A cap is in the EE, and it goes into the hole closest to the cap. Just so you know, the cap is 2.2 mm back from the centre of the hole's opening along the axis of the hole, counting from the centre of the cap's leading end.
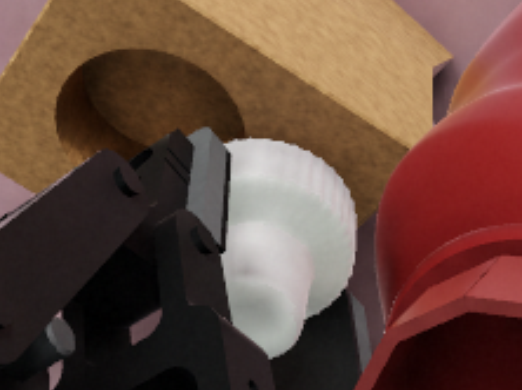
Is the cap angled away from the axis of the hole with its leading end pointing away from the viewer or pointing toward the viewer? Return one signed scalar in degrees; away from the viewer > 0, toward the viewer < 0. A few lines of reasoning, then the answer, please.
If it were straight, the cap would be seen about 41° from end-on
It's seen about 37° from end-on
Its rear end leans 41 - 37 = 4° toward the viewer, so its leading end points away from the viewer
Final answer: 4

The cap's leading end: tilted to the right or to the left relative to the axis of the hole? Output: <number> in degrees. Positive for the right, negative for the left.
-3

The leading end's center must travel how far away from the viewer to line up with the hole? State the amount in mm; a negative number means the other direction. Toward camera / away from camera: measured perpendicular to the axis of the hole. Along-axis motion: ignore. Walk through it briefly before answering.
Leading end at (260, 214), hole at (148, 132)
Gap along the axis ≈ 2.2 mm
Pushed straight in, it lands at (262, 207)
Its miss has a component of 39.8 px away from the viewer
Scale that way ≈ 3.66 px/mm
Offset = 39.8 / 3.66 = 10.9 mm
Final answer: -10.9

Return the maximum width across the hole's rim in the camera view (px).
196 px

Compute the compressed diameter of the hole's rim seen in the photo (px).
153 px

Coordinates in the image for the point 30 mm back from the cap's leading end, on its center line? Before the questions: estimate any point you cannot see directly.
(250, 311)

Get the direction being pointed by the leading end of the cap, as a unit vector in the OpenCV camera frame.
[0.18, -0.49, 0.85]

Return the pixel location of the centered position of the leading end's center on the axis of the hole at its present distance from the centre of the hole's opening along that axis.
(146, 138)
